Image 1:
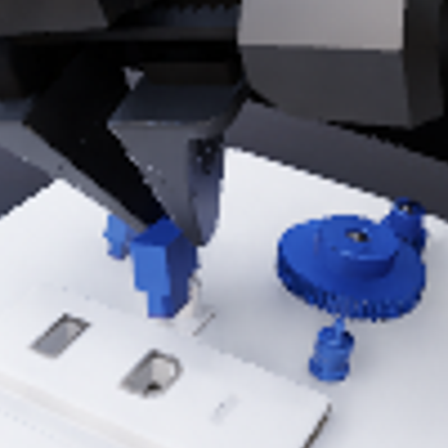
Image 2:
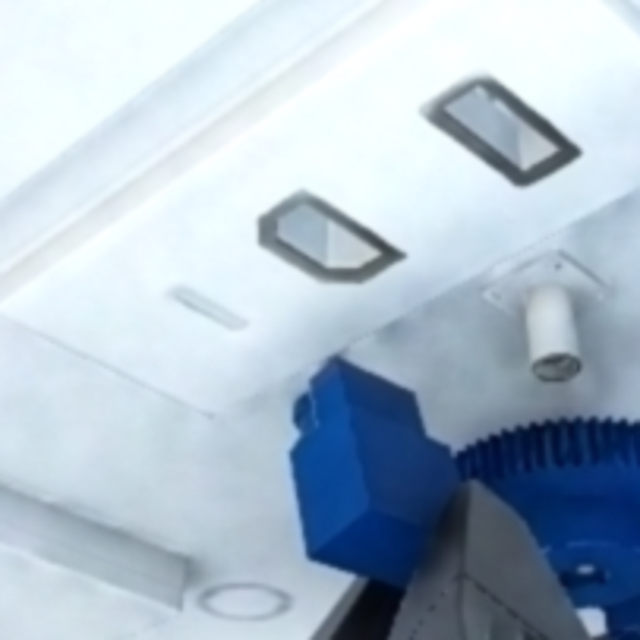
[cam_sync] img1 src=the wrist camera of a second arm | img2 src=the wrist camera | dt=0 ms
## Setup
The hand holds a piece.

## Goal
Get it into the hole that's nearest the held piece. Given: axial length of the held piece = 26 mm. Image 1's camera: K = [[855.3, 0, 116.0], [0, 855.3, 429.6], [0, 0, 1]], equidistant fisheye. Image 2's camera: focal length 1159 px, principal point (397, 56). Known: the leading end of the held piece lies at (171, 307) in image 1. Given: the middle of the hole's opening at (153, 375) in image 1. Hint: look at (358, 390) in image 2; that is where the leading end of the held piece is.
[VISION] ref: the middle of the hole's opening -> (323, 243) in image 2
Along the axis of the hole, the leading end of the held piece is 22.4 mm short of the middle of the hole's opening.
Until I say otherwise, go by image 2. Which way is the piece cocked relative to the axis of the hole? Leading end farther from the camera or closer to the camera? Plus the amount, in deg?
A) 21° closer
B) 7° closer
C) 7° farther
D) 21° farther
C

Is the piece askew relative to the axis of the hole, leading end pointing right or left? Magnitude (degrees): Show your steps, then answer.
Leading end at (358, 390)
20 mm back along its center line: (385, 509)
If it were straight, that would be at (357, 521)
The difference has a component of 28.2 px right
At about 7.34 px/mm, that's 28.2 / 7.34 = 3.8 mm
Its tail end leans asin(3.8 / 20) = 11° that way, so its leading end points left
=> left, 11°

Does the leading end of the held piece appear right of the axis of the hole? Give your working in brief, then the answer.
Leading end at (358, 390), hole at (323, 243)
Gap along the axis ≈ 22.4 mm
Pushed straight in, it lands at (359, 267)
Its miss has a component of 36.6 px right
Scale that way ≈ 6.21 px/mm
Offset = 36.6 / 6.21 = 5.9 mm
=> yes

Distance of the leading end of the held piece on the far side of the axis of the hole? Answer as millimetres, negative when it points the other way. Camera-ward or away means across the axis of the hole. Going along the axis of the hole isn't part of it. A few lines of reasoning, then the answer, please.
Image 2: leading end at (358, 390), hole at (323, 243)
Image 1: leading end at (171, 307), hole at (153, 375)
Let g be the gap along the axis, d the offset away from image 2's camera, and s the offset to the right in image 2
s ≈ 5.9 mm
In image 2 it looks 21.4 mm out along the axis: 0.79 g + 0.61 d - 0.01 s = 21.4
In image 1 it looks 4.2 mm across the axis (right is positive): 0.96 d - 0.29 s = 4.2
Solving: g = 22.4 mm, d = 6.2 mm
=> 6.2

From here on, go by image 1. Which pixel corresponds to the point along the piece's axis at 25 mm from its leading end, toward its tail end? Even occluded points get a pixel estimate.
(163, 235)

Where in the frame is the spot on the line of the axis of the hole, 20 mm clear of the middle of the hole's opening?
(157, 327)

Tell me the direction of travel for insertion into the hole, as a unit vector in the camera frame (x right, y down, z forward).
[-0.03, 0.71, 0.71]

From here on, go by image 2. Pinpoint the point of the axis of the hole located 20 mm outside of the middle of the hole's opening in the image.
(319, 353)

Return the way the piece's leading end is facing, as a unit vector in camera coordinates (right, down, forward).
[-0.21, -0.58, 0.78]

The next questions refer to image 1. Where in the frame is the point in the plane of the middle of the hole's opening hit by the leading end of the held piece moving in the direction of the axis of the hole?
(167, 361)

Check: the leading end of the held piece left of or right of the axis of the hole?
right

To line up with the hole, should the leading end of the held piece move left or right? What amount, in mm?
left, 4.1 mm

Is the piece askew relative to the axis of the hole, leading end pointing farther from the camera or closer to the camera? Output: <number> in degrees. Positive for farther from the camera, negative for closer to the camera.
-9

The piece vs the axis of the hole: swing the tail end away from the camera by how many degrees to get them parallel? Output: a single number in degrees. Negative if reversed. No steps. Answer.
-9
